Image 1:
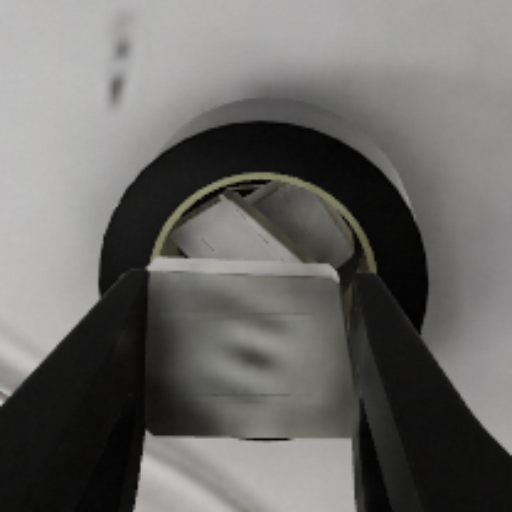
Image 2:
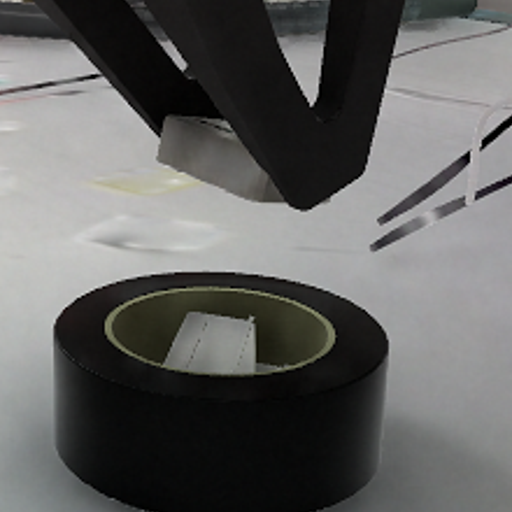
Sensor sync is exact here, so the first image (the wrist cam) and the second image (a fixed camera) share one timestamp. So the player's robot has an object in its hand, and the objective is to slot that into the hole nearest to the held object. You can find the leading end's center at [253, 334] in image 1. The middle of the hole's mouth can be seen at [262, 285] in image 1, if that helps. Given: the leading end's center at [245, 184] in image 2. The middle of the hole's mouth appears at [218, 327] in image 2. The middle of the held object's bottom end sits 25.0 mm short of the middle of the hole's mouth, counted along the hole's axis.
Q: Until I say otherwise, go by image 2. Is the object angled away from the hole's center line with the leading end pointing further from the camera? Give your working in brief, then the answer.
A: Leading end at [245, 184]
10 mm back along its center line: [257, 126]
If it were straight, that would be at [246, 126]
The difference has a component of 1.4 px further from the camera
At about 1.34 px/mm, that's 1.4 / 1.34 = 1.0 mm
Its tail end leans asin(1.0 / 10) = 6° that way, so its leading end points nearer to the camera
Answer: no

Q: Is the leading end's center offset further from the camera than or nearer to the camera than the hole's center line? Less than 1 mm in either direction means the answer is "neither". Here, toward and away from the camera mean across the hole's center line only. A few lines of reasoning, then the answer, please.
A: Image 2: leading end at [245, 184], hole at [218, 327]
Image 1: leading end at [253, 334], hole at [262, 285]
Let g be the gap along the axis, d the offset away from image 2's camera, and s the offset to the right in image 2
s ≈ 3.7 mm
In image 2 it looks 24.1 mm out along the axis: 0.92 g + 0.38 d = 24.1
In image 1 it looks -0.2 mm across the axis (right is positive): -0.84 d + 0.54 s = -0.2
Solving: g = 25.1 mm, d = 2.6 mm
Answer: further

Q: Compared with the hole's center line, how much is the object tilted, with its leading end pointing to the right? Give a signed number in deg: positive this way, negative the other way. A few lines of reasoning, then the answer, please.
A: Leading end at [245, 184]
10 mm back along its center line: [257, 126]
If it were straight, that would be at [246, 126]
The difference has a component of 10.9 px to the right
At about 6.03 px/mm, that's 10.9 / 6.03 = 1.8 mm
Its tail end leans asin(1.8 / 10) = 10° that way, so its leading end points to the left
Answer: -10
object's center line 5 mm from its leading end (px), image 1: [251, 345]
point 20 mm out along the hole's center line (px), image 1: [252, 346]
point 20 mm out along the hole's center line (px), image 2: [222, 216]
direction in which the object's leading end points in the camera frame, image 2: [-0.19, 0.97, 0.17]
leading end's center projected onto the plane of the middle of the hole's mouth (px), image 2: [240, 322]
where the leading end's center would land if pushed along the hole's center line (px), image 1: [265, 260]

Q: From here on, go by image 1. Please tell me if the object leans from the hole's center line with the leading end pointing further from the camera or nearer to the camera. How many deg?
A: further, 12°

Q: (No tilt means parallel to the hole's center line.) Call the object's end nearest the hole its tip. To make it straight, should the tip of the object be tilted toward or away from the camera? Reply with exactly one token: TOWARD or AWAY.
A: TOWARD
